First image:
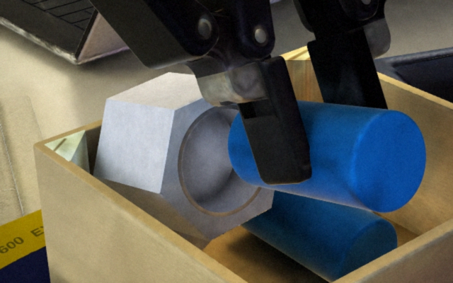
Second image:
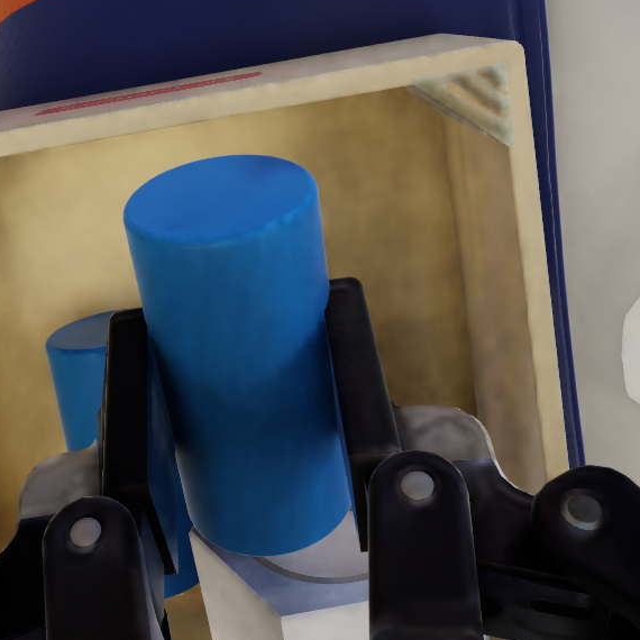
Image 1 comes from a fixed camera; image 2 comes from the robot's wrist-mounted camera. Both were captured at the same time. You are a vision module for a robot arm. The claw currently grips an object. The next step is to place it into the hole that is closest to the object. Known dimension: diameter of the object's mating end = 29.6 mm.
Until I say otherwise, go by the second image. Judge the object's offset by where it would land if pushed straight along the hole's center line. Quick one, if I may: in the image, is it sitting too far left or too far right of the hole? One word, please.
left
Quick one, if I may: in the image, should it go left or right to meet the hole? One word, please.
right
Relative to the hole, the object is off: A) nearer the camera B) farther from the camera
A
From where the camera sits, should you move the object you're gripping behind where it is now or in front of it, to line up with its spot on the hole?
Behind
